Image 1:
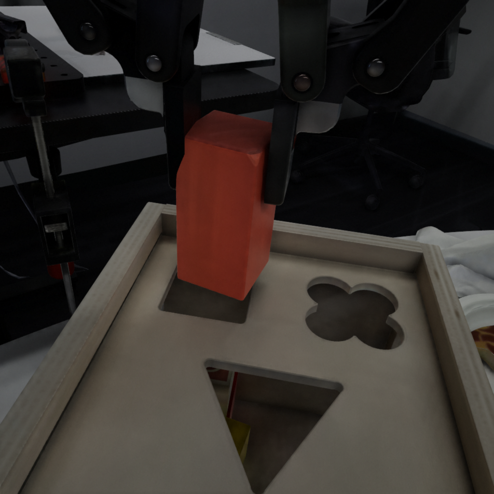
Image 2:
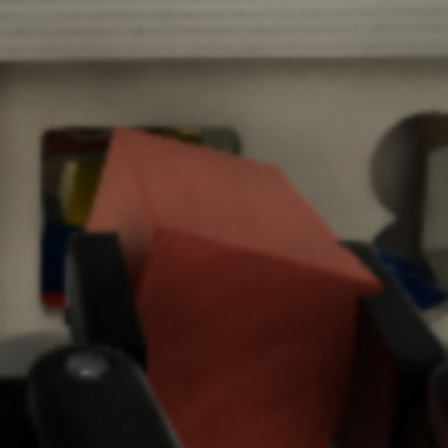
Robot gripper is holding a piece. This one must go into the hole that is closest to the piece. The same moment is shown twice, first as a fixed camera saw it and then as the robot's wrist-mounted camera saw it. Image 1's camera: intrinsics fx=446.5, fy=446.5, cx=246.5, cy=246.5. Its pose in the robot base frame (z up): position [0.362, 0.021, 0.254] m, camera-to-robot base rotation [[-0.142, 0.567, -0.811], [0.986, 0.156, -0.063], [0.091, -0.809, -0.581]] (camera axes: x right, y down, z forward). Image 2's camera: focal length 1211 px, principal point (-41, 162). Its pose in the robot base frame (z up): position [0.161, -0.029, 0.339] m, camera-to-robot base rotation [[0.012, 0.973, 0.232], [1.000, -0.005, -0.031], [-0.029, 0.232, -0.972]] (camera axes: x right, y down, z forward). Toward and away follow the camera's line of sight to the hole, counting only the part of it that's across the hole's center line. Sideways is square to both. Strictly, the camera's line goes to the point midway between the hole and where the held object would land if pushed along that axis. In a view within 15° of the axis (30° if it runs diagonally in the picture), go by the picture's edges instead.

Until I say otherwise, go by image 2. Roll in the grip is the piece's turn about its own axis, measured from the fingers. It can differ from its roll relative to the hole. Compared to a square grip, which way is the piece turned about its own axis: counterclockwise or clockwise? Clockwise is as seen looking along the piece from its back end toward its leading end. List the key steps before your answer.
Across its leading end, its midline runs from (92, 203) to (255, 244)
Square in the fingers, that would run from (89, 221) to (258, 226)
So it's rolled about 13° clockwise
Answer: Clockwise

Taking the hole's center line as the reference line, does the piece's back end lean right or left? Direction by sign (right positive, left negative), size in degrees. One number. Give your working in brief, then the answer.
Leading end at (173, 224)
50 mm back along its center line: (222, 332)
If it were straight, that would be at (228, 331)
The difference has a component of 5.9 px left
At about 7.71 px/mm, that's 5.9 / 7.71 = 0.8 mm
Its back end leans asin(0.8 / 50) = 1° that way, so its leading end points right
Answer: -1

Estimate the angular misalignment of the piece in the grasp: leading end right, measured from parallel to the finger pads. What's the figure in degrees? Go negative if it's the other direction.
0

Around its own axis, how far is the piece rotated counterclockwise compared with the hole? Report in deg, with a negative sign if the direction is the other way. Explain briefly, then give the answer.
Across its leading end, its midline runs from (92, 203) to (255, 244)
Matched to the hole, that would run from (89, 223) to (258, 224)
So it's rolled about 14° clockwise
Answer: -14
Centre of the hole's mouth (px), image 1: (210, 288)
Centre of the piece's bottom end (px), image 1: (224, 270)
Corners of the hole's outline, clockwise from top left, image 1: (180, 257), (256, 269), (244, 324), (156, 309)
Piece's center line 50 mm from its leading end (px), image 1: (231, 157)
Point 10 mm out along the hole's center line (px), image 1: (211, 269)
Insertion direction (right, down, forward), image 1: [-0.09, 0.81, 0.58]
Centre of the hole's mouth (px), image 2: (137, 223)
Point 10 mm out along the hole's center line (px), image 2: (144, 240)
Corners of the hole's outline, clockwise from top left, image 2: (40, 128), (239, 127), (231, 316), (39, 316)
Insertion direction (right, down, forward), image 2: [0.03, -0.23, 0.97]
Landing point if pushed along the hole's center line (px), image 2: (166, 210)
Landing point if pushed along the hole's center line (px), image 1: (223, 286)

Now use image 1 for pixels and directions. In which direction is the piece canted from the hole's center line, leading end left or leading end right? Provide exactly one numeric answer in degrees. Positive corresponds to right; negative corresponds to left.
1
